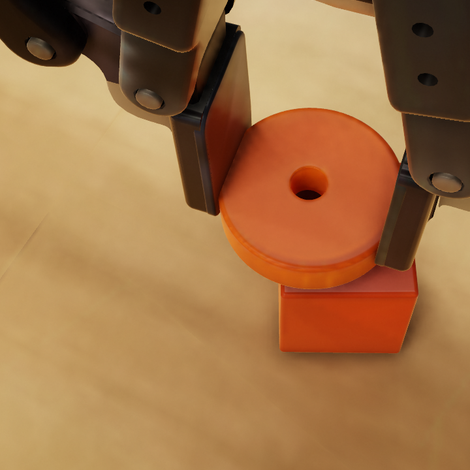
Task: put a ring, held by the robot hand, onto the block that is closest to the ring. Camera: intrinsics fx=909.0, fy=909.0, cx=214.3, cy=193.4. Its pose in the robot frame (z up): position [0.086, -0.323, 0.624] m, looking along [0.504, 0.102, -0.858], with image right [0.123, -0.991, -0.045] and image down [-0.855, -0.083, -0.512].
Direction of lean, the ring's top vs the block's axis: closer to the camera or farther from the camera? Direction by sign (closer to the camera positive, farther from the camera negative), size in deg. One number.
3
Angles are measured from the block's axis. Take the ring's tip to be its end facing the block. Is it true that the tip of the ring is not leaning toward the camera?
Yes
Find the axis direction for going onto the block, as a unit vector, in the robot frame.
[0.00, 0.00, -1.00]
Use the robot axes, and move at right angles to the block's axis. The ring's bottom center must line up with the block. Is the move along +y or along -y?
-y
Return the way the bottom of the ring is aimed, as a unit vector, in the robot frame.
[0.05, -0.02, -1.00]
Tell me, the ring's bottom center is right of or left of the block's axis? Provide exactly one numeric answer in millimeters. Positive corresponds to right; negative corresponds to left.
-7.9
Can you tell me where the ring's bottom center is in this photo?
(309, 207)
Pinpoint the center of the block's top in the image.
(345, 225)
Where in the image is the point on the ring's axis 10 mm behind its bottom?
(310, 184)
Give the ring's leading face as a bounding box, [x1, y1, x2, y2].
[220, 131, 400, 290]
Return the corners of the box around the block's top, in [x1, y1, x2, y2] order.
[277, 159, 420, 296]
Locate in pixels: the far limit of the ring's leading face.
(319, 131)
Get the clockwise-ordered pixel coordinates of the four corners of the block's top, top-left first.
(277, 160), (406, 159), (420, 296), (280, 296)
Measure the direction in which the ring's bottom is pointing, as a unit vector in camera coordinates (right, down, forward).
[0.07, 0.47, 0.88]
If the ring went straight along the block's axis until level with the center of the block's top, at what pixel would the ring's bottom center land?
(308, 220)
